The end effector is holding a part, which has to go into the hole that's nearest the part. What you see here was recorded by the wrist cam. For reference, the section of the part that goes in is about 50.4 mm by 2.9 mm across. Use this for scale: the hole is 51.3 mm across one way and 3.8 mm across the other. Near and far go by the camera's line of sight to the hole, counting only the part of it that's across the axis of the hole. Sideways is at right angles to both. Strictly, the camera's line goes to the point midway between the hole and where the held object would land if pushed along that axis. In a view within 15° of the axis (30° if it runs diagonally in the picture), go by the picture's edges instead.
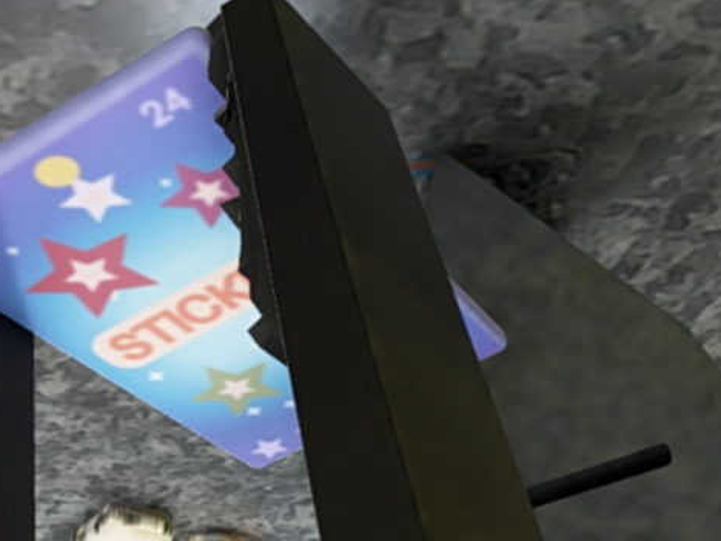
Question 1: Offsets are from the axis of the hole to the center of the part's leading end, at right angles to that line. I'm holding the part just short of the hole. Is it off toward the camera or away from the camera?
It's off away from the camera.
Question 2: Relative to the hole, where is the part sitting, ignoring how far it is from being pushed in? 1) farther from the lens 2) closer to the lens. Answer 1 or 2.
1
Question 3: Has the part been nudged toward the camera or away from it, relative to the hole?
Away from it
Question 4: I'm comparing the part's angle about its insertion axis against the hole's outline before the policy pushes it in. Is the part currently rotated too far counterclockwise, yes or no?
Yes.
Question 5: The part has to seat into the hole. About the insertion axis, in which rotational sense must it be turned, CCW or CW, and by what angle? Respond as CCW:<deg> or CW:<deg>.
CW:5
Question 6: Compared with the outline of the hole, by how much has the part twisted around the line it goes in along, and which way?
Anticlockwise, 5°.
